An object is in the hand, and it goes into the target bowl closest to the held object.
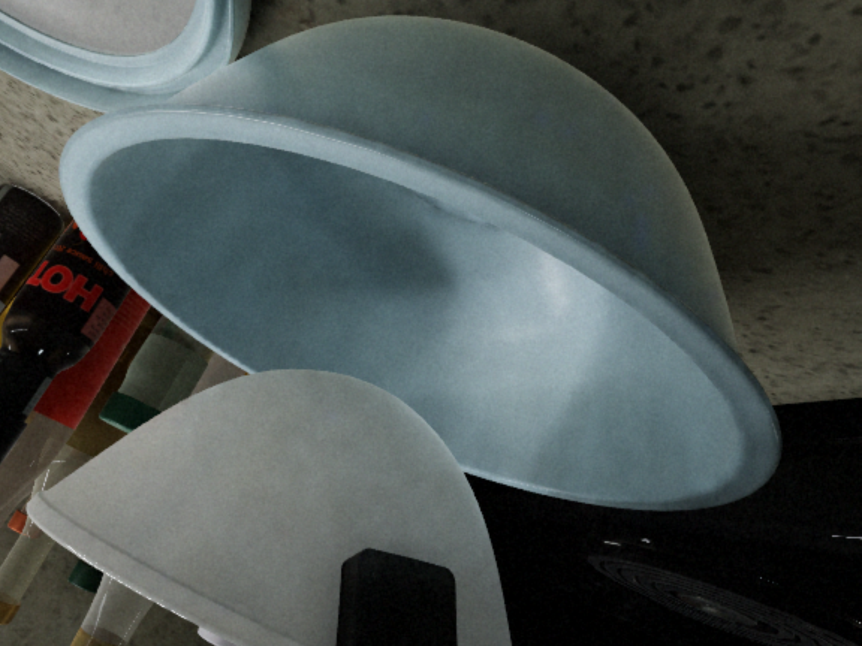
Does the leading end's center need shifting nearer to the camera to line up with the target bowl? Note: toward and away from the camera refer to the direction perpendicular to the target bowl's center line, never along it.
yes
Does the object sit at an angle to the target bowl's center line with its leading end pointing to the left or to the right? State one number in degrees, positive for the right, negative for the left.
0
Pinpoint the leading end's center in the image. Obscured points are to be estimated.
(369, 395)
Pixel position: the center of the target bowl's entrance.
(381, 364)
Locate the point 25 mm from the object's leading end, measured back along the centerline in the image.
(333, 476)
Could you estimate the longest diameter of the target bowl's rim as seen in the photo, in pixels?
699
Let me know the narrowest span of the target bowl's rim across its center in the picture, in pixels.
236
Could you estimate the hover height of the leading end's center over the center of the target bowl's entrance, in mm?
6
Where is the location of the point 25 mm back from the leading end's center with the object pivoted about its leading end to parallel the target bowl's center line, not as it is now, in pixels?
(333, 476)
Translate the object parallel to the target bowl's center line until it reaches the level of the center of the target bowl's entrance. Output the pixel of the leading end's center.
(376, 378)
